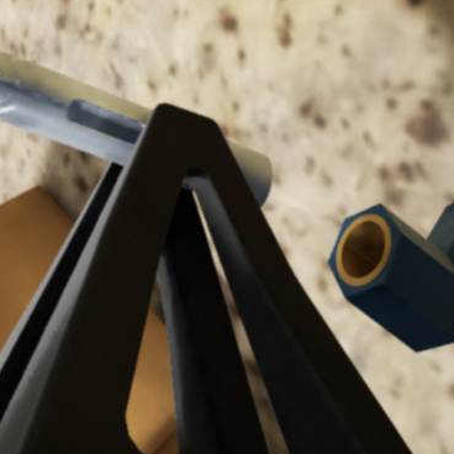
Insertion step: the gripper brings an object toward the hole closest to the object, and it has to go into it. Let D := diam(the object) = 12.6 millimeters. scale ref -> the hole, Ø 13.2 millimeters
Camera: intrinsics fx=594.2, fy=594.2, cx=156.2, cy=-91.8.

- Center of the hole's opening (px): (362, 248)
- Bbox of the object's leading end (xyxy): [241, 154, 272, 212]
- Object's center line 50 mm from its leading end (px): (53, 104)
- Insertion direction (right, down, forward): [0.77, 0.63, 0.12]
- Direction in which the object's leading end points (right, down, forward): [0.88, 0.42, 0.22]
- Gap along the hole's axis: 30.4 mm
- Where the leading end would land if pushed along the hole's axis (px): (354, 258)
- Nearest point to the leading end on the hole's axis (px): (264, 172)
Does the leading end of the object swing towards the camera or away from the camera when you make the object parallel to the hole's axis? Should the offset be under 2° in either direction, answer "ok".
Towards
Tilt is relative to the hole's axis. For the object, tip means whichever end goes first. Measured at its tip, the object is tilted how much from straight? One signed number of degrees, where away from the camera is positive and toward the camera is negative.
+3°
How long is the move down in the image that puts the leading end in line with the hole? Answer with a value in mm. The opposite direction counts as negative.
-2.8
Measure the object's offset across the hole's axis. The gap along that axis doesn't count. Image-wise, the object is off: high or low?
Low
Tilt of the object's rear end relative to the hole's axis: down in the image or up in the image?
Down
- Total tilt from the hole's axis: 15°
